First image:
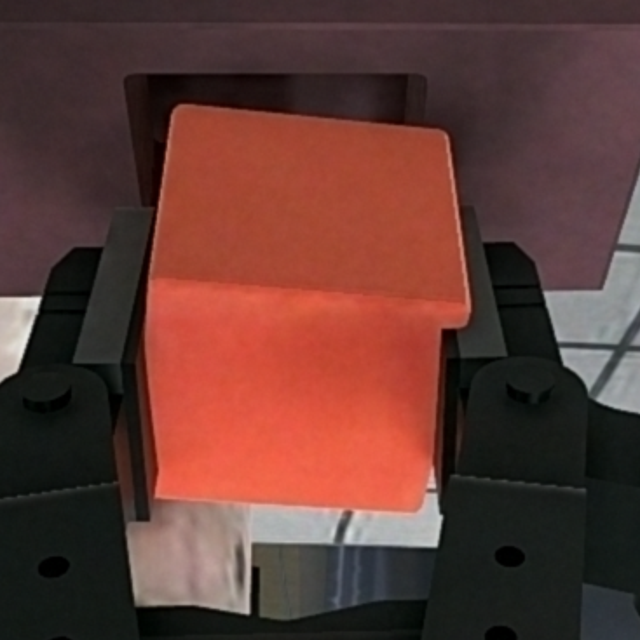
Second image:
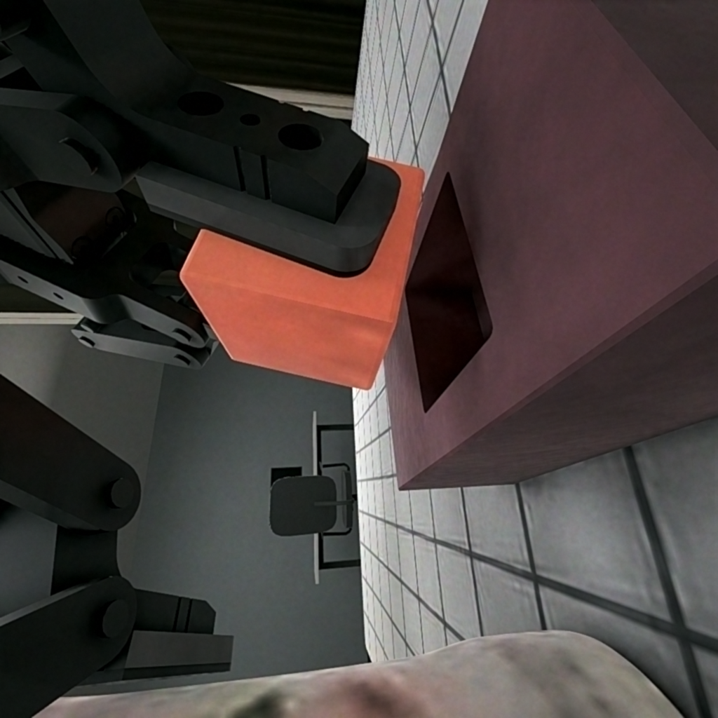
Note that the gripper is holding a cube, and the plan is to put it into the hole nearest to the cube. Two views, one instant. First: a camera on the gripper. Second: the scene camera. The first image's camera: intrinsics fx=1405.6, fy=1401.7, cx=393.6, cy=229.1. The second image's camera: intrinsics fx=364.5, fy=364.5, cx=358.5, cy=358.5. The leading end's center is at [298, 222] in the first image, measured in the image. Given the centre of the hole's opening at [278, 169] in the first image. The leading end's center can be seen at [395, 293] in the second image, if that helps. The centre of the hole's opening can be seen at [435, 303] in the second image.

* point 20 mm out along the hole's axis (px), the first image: [278, 289]
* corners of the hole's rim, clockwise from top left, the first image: [121, 73], [429, 73], [409, 249], [148, 252]
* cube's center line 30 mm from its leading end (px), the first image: [296, 378]
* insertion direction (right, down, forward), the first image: [-0.05, -0.81, 0.59]
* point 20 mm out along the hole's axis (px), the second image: [347, 302]
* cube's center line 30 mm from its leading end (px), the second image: [260, 262]
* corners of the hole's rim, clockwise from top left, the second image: [448, 167], [494, 331], [424, 415], [404, 289]
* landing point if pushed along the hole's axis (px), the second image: [438, 294]
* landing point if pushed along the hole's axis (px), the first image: [297, 166]
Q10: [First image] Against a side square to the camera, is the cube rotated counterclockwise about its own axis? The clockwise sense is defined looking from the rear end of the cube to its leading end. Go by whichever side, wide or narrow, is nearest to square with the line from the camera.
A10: no
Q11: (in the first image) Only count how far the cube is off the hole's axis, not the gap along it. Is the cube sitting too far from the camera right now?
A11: No
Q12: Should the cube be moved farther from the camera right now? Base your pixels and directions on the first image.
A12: Yes
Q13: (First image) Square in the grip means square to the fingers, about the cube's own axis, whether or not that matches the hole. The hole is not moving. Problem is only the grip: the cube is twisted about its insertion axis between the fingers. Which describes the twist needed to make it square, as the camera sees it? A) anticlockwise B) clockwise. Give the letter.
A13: A
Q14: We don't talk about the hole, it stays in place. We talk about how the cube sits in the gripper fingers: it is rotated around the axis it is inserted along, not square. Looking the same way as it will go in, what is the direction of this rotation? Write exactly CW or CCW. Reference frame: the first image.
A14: CW
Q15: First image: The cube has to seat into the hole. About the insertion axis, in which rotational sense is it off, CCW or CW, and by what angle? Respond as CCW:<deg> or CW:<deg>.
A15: CW:6.2
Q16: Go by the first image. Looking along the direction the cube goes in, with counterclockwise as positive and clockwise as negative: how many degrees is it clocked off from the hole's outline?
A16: -6.2°
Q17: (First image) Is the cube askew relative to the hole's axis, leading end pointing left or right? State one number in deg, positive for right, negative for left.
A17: 1.0
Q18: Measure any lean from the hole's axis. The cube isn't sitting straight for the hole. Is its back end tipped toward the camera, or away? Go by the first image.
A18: Toward
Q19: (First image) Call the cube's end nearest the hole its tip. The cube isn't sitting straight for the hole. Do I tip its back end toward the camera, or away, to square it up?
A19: Away
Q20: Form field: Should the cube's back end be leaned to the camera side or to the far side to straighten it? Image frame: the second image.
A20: The back end should be leaned 10.4° to the camera side.
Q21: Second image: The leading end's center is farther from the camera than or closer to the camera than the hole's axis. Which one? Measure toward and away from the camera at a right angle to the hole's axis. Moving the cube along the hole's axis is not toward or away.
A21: closer
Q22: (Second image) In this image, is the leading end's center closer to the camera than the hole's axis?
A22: yes
